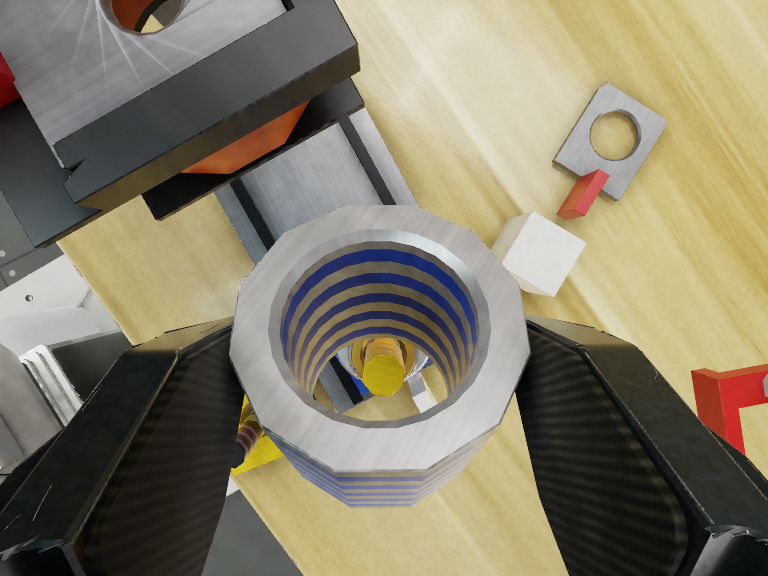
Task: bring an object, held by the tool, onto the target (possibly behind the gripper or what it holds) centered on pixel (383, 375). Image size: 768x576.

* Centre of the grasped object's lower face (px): (380,401)
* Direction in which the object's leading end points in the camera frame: [-0.01, 0.51, 0.86]
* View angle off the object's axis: 17°
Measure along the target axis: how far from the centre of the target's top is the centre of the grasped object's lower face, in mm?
Hard to tell when looking along the axis: probably 16 to 30 mm. A side view would settle it.
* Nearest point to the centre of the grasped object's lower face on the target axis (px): (383,393)
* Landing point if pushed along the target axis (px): (380,382)
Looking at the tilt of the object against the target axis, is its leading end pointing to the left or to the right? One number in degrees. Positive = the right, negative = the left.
0
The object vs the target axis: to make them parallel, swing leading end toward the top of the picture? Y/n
Yes
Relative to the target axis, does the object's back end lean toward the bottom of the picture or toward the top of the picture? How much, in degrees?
33° up
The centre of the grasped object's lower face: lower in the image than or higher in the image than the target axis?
Lower
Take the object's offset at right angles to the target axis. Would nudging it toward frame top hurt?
No
